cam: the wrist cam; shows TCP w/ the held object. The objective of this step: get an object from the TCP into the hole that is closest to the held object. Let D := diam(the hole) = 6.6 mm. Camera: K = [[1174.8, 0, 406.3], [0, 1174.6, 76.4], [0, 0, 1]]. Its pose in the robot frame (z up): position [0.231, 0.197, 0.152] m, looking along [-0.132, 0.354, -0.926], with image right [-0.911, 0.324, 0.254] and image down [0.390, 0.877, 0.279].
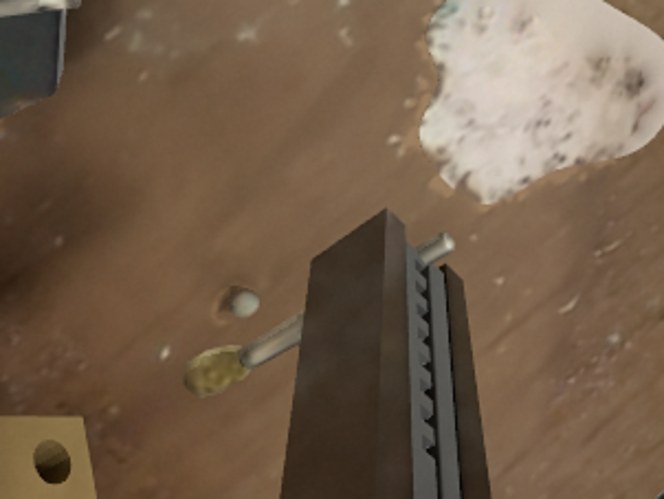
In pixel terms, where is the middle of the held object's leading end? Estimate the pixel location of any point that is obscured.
[190, 384]
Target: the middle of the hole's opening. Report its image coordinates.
[52, 461]
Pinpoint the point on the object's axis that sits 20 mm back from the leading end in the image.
[295, 322]
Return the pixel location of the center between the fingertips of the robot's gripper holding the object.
[387, 274]
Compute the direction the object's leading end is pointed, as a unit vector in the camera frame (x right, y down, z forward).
[-0.76, 0.51, 0.41]
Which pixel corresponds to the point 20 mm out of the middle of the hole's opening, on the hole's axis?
[144, 408]
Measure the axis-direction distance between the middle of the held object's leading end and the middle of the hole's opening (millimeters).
28
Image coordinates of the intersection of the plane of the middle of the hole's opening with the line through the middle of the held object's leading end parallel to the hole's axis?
[60, 459]
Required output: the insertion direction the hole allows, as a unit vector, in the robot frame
[0.83, 0.34, -0.43]
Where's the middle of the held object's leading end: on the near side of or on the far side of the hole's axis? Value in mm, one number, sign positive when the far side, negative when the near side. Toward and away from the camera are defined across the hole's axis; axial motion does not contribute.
2
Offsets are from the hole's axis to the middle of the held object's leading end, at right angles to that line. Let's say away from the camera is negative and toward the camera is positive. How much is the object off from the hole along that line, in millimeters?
-2 mm
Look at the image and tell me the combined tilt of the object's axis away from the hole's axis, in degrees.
0.3
